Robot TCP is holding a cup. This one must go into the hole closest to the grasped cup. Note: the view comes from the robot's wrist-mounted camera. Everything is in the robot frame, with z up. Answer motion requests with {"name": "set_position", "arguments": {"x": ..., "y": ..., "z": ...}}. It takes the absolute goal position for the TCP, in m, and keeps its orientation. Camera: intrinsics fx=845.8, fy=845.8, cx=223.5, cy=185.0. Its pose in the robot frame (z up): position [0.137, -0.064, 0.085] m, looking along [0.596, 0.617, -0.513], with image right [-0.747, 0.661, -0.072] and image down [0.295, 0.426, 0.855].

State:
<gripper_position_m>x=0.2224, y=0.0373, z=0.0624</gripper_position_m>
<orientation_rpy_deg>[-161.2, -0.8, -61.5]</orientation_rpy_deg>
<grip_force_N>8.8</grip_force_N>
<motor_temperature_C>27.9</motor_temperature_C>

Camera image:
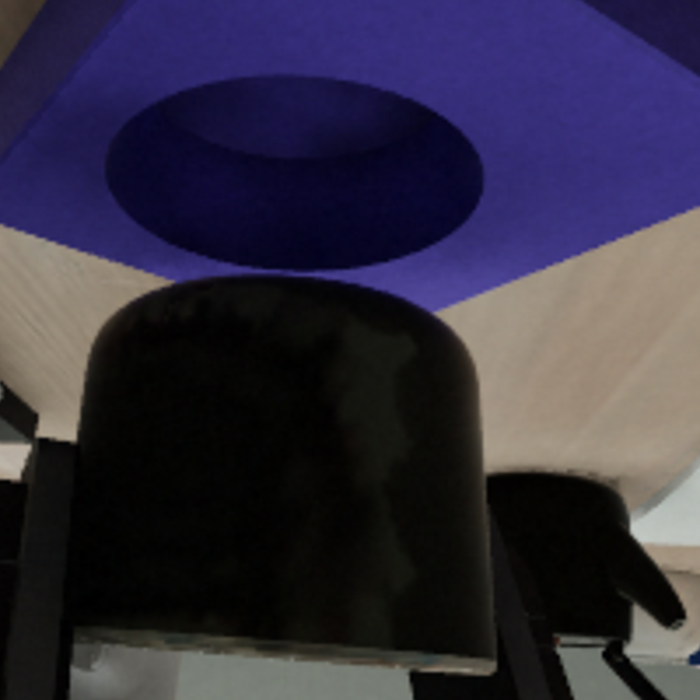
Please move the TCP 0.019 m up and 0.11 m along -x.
{"name": "set_position", "arguments": {"x": 0.1124, "y": 0.0373, "z": 0.0814}}
